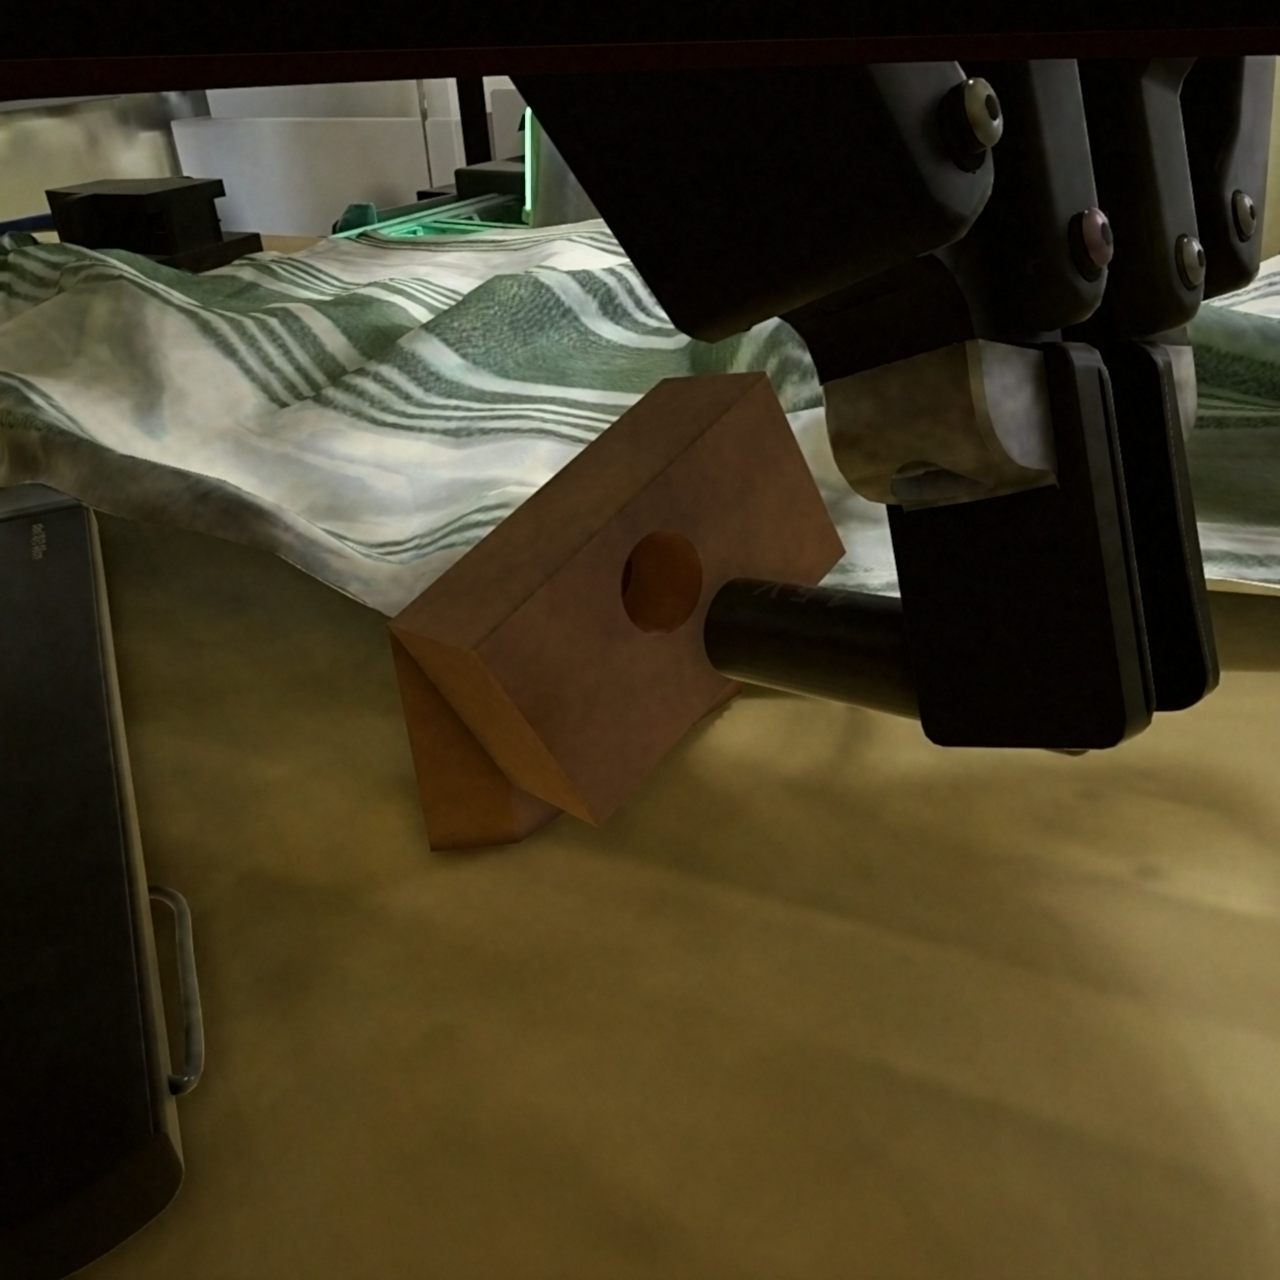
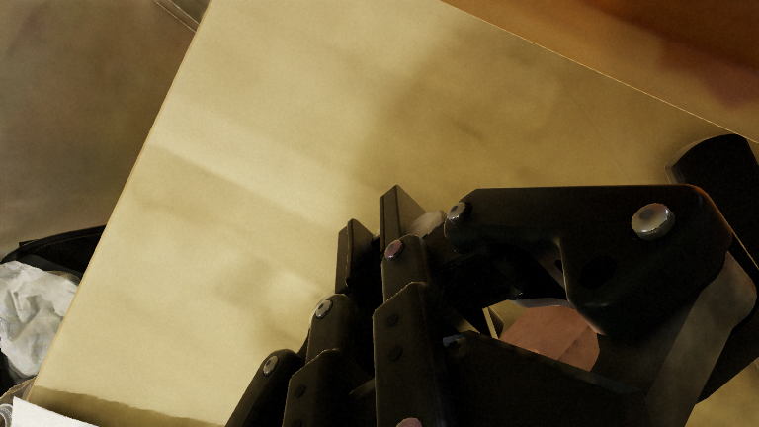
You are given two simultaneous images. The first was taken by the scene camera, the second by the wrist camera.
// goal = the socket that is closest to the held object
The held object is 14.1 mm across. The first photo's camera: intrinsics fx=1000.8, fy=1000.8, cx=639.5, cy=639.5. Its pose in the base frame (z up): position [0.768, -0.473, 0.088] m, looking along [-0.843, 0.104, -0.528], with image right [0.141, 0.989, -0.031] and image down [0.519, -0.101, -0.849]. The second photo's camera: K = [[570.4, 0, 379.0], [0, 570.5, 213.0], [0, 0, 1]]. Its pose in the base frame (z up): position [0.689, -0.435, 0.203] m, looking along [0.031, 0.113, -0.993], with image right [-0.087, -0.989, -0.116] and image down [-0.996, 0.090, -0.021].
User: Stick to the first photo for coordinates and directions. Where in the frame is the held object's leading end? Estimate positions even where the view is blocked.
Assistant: (728,625)
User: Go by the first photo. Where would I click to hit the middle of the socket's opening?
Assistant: (662,582)
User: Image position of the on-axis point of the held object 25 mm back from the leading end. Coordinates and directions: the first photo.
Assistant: (883,653)
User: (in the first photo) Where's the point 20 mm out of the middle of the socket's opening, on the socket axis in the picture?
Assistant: (761,600)
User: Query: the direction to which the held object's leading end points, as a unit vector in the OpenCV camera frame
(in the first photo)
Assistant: [-0.69, -0.15, 0.70]
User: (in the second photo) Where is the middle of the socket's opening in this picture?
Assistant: (519,366)
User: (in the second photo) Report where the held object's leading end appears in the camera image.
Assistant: (490,339)
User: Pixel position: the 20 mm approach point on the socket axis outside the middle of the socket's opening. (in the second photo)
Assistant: (482,318)
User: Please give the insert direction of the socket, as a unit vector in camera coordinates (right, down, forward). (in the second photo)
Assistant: [0.61, 0.77, 0.17]
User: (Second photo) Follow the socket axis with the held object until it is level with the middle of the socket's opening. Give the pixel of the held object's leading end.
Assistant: (508,362)
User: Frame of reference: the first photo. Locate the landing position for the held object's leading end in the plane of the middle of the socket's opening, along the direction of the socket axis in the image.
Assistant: (681,615)
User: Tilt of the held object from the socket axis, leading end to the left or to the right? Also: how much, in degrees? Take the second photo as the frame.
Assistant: right, 5°
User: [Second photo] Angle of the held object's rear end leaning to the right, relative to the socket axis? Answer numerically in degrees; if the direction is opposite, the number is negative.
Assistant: -5
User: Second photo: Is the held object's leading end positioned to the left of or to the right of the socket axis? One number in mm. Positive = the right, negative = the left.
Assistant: -2
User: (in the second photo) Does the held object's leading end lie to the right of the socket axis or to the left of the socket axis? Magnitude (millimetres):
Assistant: left, 2 mm
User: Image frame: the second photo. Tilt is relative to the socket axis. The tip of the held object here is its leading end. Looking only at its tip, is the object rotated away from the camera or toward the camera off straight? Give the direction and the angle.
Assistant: Toward the camera, 2°
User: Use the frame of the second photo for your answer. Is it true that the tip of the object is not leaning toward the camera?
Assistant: No
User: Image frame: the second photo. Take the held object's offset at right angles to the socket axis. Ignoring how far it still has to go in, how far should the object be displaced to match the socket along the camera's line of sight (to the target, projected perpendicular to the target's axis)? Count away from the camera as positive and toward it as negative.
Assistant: -6 mm
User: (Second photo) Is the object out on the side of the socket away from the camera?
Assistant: Yes
